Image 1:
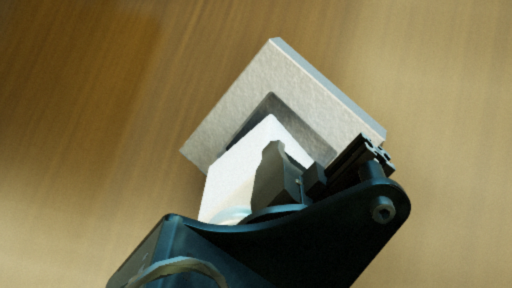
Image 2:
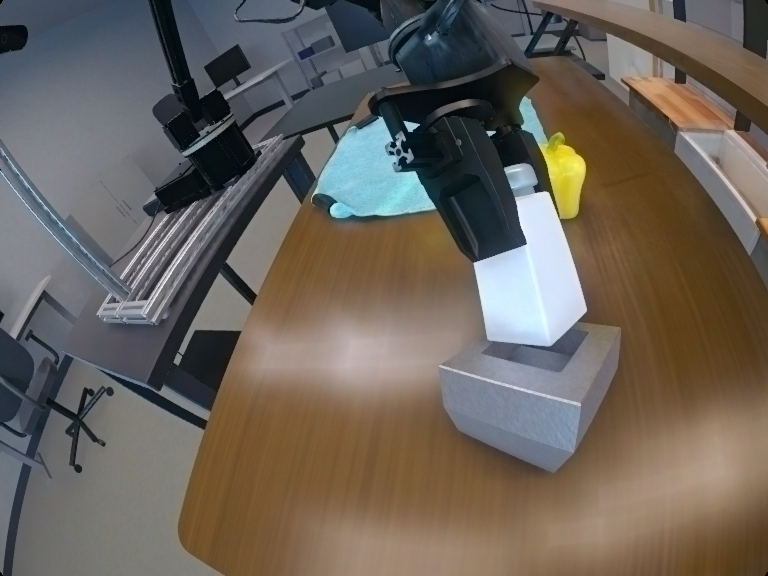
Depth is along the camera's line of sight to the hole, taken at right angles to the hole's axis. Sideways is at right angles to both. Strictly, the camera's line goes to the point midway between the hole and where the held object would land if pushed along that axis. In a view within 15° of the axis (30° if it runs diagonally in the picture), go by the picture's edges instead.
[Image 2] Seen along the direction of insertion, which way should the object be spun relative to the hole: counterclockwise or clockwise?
It should be spun counterclockwise.

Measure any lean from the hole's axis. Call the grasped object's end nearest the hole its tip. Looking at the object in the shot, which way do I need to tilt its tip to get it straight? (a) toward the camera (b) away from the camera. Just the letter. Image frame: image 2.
b

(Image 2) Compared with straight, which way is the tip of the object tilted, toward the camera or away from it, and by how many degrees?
Toward the camera, 3°

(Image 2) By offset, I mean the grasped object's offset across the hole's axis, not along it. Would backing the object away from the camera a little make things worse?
Yes

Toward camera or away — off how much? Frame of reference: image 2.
6.5 mm away from the camera.

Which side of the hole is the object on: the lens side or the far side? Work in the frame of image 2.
the far side

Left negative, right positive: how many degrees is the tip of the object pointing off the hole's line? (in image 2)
10°
